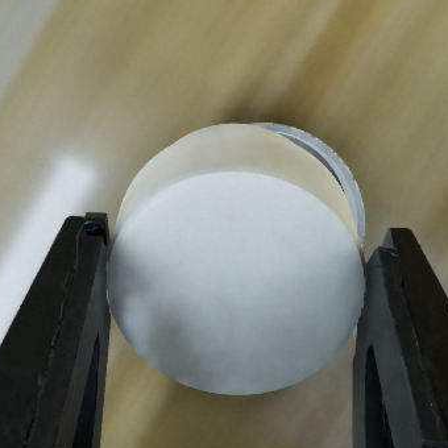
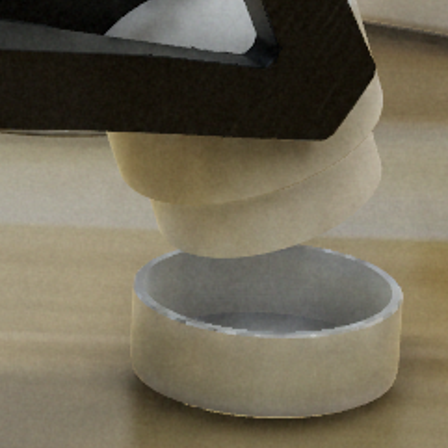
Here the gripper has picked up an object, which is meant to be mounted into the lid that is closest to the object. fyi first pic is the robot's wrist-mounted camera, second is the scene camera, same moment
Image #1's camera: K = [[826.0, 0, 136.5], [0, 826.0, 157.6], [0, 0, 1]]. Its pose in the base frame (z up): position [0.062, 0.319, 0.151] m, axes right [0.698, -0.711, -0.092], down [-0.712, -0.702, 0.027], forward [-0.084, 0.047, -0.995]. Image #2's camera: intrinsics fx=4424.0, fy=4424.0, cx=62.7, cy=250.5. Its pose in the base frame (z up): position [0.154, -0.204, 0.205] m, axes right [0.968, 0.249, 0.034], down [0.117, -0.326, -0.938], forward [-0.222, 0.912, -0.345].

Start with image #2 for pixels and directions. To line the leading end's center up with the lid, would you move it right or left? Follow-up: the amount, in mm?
0 mm

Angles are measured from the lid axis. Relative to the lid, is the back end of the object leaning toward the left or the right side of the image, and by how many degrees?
Toward the left side, 17 degrees

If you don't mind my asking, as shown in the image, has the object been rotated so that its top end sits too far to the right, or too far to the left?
Its top end sits 17° too far to the left.

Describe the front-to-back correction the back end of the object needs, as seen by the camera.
Leaning away from the camera

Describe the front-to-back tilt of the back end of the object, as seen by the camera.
Leaning toward the camera

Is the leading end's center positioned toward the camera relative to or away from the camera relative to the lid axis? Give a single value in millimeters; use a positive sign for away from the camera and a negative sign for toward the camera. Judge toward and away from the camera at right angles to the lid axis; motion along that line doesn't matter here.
6

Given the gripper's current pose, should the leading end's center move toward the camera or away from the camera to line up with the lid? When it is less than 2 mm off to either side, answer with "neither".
Toward
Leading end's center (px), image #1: (233, 211)
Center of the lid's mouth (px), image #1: (262, 223)
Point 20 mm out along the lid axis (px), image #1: (271, 238)
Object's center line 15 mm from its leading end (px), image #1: (233, 257)
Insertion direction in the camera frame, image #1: [0.09, -0.03, 1.00]
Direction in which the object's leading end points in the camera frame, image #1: [0.11, -0.37, 0.92]
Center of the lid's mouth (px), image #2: (267, 286)
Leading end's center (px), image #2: (269, 194)
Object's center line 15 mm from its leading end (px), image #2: (238, 92)
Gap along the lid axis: 10 mm
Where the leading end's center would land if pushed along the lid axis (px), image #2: (265, 270)
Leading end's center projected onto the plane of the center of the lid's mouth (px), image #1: (232, 205)
